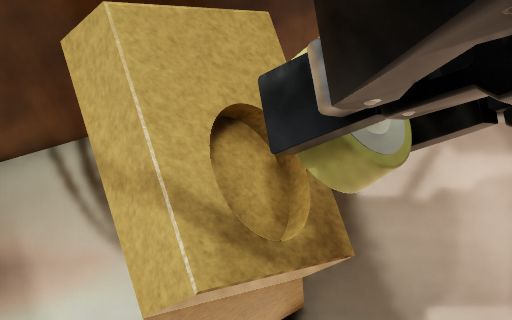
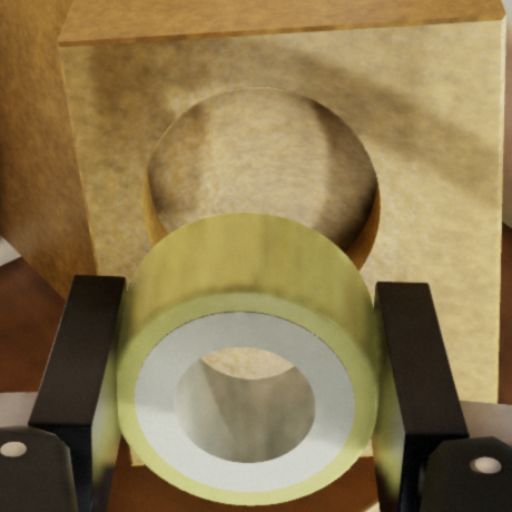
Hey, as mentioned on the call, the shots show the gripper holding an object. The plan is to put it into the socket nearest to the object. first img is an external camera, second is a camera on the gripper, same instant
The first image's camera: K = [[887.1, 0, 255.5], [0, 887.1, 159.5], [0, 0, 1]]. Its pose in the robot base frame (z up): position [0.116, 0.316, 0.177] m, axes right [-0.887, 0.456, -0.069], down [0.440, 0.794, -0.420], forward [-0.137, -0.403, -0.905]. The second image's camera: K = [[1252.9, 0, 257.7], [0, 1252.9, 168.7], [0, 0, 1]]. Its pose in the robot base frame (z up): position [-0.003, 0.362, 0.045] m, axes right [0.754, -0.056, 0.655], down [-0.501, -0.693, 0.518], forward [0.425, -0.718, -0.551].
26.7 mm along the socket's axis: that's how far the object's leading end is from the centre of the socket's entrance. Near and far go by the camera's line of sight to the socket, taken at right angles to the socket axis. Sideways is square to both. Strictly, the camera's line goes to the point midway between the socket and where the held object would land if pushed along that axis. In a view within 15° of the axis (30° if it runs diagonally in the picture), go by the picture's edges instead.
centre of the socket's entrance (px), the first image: [261, 170]
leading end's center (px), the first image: [323, 127]
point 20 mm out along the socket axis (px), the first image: [307, 145]
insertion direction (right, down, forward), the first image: [-0.64, 0.37, 0.67]
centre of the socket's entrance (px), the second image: [260, 209]
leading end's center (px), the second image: [249, 324]
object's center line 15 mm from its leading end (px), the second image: [246, 400]
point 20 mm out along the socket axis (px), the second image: [257, 281]
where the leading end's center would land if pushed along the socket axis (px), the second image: [255, 222]
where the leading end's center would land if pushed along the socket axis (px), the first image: [261, 162]
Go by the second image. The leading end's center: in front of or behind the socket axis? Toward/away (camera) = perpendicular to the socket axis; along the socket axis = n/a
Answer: behind
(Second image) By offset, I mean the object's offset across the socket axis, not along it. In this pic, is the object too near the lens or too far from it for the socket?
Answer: Too far
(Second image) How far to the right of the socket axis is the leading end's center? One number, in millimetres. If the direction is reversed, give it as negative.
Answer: -1
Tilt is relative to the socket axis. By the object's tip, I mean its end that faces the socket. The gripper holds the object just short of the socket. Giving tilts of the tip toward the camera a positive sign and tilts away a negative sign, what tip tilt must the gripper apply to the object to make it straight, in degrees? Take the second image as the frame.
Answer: -5°
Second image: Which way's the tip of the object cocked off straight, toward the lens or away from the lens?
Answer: Toward
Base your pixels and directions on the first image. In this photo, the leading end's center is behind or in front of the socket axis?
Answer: behind
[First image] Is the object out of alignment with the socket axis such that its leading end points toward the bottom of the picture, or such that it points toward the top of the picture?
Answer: down
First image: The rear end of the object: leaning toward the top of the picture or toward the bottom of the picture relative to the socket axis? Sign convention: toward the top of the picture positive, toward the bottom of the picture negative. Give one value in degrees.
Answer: 5
